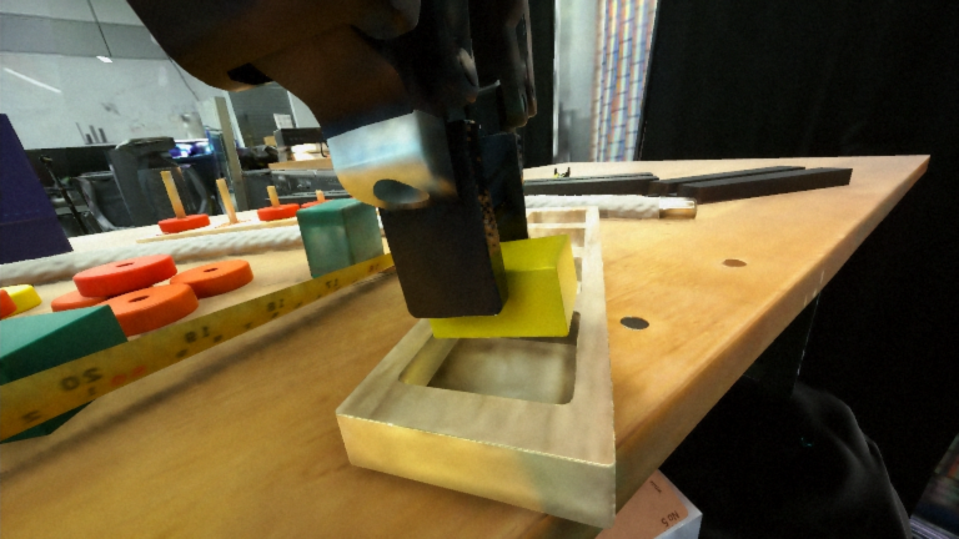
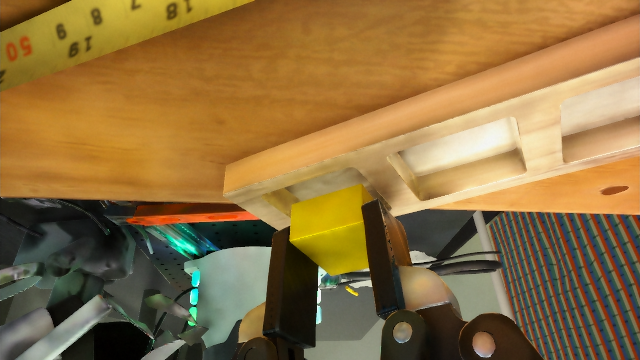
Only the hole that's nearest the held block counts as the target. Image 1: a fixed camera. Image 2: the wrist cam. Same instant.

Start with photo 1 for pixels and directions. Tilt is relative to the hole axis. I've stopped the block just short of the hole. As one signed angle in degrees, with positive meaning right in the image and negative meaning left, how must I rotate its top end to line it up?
7°
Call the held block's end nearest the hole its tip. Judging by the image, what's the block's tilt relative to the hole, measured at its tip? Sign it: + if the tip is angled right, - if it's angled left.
7°
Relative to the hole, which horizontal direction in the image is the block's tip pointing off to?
Right
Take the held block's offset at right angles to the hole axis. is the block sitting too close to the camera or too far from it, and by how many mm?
too far from the camera, 4.7 mm
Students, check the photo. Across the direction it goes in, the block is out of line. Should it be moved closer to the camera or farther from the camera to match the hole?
Closer
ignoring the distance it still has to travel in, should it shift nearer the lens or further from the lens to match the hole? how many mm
nearer the lens, 4.7 mm
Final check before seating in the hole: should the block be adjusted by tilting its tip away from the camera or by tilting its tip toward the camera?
It should be adjusted by tilting its tip 4° away from the camera.
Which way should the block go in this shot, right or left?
It should go left.
